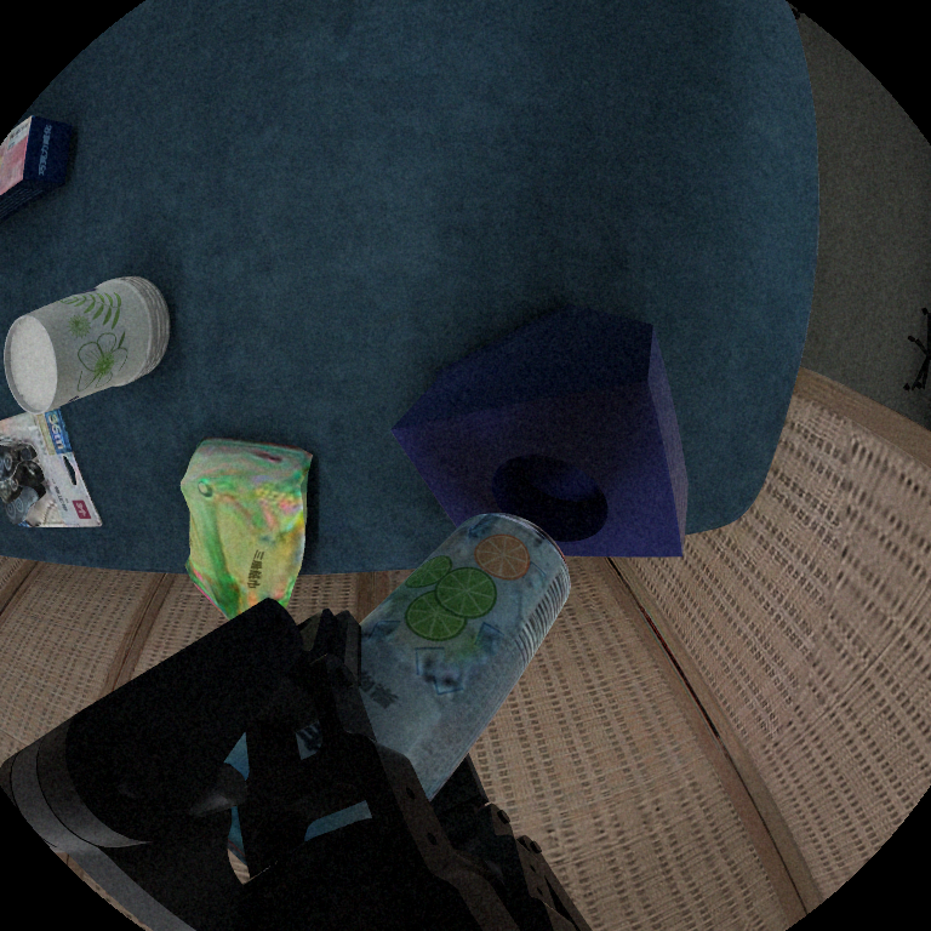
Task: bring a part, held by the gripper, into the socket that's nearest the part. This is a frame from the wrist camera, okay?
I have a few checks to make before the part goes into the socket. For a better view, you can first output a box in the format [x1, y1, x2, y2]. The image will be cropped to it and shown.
[230, 310, 730, 810]
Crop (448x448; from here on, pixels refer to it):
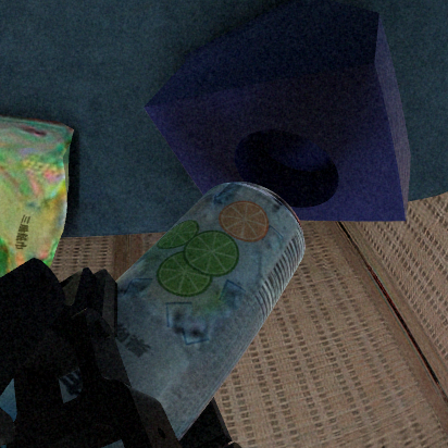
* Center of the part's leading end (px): (256, 223)
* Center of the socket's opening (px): (284, 172)
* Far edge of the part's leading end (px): (243, 250)
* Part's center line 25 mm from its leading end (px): (229, 258)
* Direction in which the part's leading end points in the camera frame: [0.55, -0.46, 0.70]
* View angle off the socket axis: 50°
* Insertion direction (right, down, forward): [0.43, -0.65, 0.63]

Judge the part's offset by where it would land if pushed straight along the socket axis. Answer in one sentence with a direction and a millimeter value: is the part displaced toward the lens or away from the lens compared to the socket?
It is displaced 3.0 mm away from the lens.

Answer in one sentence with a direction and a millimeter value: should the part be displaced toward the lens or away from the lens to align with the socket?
It should be displaced 3.0 mm toward the lens.

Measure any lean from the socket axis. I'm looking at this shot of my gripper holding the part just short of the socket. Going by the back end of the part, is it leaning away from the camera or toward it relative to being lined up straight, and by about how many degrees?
Toward the camera, 10°

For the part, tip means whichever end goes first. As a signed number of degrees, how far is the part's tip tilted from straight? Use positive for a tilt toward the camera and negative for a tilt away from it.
-10°

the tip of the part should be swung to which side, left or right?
left

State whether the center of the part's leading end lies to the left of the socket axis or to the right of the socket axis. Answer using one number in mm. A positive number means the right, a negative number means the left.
-3.0

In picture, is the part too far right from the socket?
No
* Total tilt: 14°
